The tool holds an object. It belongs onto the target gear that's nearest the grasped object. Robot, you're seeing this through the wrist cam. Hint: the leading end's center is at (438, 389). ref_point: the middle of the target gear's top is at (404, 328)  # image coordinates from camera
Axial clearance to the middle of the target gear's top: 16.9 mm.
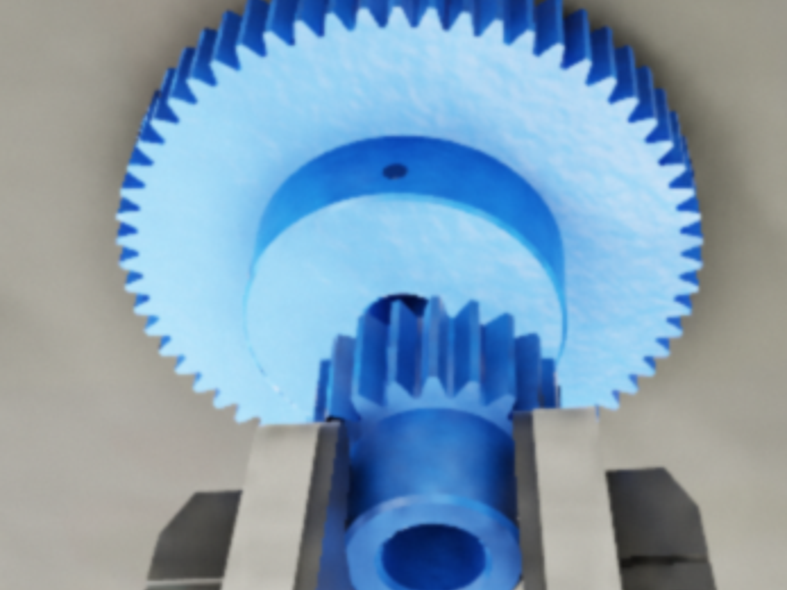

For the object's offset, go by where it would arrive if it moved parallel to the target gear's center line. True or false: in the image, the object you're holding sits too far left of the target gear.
False

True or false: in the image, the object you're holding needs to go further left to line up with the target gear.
True

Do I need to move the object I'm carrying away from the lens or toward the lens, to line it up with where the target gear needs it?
I need to move it away from the lens.

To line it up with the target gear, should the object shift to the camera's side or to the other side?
the other side

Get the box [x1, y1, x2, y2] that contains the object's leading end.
[316, 296, 560, 475]

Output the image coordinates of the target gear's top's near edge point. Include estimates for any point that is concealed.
(411, 196)

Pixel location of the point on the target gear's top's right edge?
(567, 338)

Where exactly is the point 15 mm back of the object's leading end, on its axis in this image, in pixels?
(434, 515)

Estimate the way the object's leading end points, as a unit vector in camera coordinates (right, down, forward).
[0.01, -0.63, 0.78]

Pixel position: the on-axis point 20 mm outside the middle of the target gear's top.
(393, 472)

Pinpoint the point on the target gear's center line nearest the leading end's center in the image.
(395, 448)

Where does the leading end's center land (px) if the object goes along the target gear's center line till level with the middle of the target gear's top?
(443, 271)

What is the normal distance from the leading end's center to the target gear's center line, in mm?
8.4
